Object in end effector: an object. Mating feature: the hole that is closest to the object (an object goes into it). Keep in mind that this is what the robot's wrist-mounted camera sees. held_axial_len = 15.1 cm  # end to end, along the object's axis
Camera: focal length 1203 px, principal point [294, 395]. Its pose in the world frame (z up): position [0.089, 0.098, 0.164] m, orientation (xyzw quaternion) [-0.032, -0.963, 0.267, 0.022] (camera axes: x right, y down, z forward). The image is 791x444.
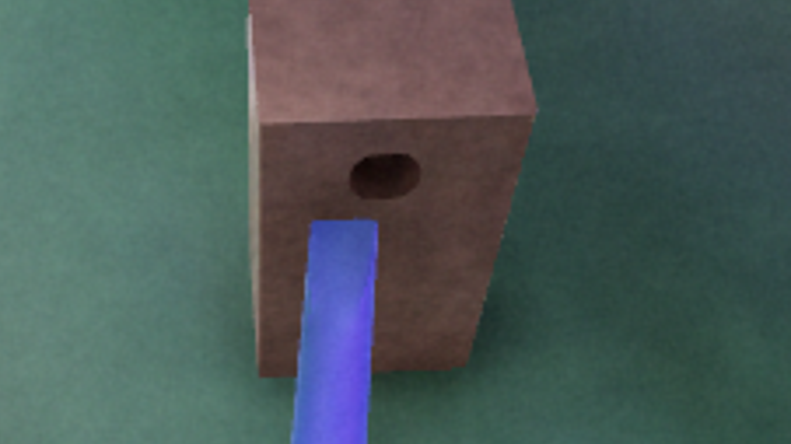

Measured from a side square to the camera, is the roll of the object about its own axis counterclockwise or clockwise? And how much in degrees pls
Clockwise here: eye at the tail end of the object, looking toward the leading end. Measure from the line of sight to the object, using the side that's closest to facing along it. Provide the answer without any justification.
7° counterclockwise
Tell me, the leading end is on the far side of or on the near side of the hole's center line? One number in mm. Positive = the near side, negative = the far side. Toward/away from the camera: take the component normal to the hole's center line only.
1
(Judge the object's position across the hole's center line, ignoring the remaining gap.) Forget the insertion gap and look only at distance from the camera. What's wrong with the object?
Too close to the camera.
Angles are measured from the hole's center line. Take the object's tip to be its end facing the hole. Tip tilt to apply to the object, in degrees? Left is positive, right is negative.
+8°
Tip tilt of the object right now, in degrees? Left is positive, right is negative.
-8°
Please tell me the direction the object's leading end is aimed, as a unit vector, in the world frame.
[-0.15, -0.99, 0.00]
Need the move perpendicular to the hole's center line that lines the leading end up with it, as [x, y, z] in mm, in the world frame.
[-5.9, 0.0, -0.1]
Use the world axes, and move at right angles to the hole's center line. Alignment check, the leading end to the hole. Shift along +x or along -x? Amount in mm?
6 mm -x
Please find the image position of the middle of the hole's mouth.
[385, 177]
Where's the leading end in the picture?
[344, 221]
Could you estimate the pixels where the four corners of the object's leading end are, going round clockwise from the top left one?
[310, 218], [377, 217], [378, 224], [311, 224]
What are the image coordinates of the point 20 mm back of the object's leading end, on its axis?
[335, 354]
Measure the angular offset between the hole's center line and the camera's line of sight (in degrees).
49
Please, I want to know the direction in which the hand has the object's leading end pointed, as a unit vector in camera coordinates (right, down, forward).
[0.08, -0.85, 0.52]
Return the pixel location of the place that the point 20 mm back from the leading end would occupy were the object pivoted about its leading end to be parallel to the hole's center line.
[360, 355]
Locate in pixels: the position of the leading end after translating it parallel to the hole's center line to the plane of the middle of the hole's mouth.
[339, 178]
